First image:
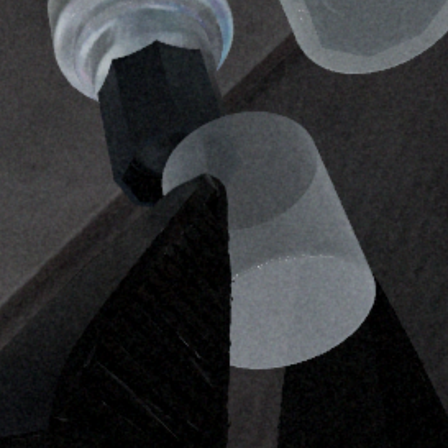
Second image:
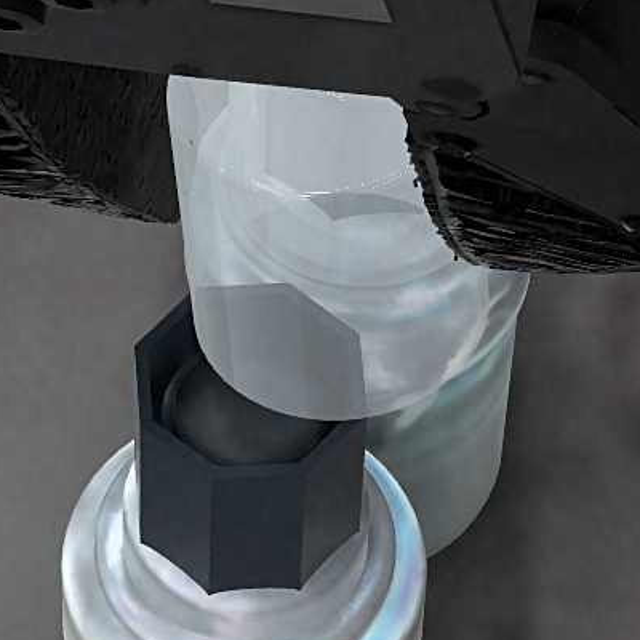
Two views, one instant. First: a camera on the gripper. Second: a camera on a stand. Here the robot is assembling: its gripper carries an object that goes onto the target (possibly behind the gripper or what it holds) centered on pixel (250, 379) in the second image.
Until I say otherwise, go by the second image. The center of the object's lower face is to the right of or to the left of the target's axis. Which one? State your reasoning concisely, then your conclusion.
Leading end at (341, 304), target at (250, 379)
Gap along the axis ≈ 4.6 mm
Pushed straight on, it lands at (339, 328)
Its miss has a component of 86.8 px to the right
Scale that way ≈ 9.42 px/mm
Offset = 86.8 / 9.42 = 9.2 mm
So: right
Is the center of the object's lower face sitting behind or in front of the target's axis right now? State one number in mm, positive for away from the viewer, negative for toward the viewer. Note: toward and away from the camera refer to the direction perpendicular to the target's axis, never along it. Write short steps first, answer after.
The second image: leading end at (341, 304), target at (250, 379)
The first image: leading end at (240, 175), target at (179, 170)
Let g be the gap along the axis, d the offset away from the second image's camera, and s the offset to the right in the second image
s ≈ 9.2 mm
In the second image it looks 8.2 mm out along the axis: 0.54 g + 0.84 d - 0.01 s = 8.2
In the first image it looks 3.8 mm out along the axis: 0.78 g - 0.49 d + 0.39 s = 3.8
Solving: g = 4.6 mm, d = 6.9 mm
So: 6.9
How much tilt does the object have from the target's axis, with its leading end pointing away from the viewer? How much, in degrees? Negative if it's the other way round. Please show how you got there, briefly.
Leading end at (341, 304)
30 mm back along its center line: (323, 115)
If it were straight, that would be at (350, 141)
The difference has a component of 26.6 px away from the viewer
At about 8.1 px/mm, that's 26.6 / 8.1 = 3.3 mm
Its back end leans asin(3.3 / 30) = 6° that way, so its leading end points toward the viewer
So: -6
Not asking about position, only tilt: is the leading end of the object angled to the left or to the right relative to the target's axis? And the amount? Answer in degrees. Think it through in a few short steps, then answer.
Leading end at (341, 304)
30 mm back along its center line: (323, 115)
If it were straight, that would be at (350, 141)
The difference has a component of 27.8 px to the left
At about 9.91 px/mm, that's 27.8 / 9.91 = 2.8 mm
Its back end leans asin(2.8 / 30) = 5° that way, so its leading end points to the right
So: 5° right
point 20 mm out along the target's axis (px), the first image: (200, 252)
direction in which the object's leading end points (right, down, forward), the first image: [-0.21, -0.70, 0.68]
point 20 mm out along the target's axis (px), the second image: (253, 275)
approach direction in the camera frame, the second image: [-0.01, 0.53, 0.85]
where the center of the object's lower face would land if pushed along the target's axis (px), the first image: (235, 157)
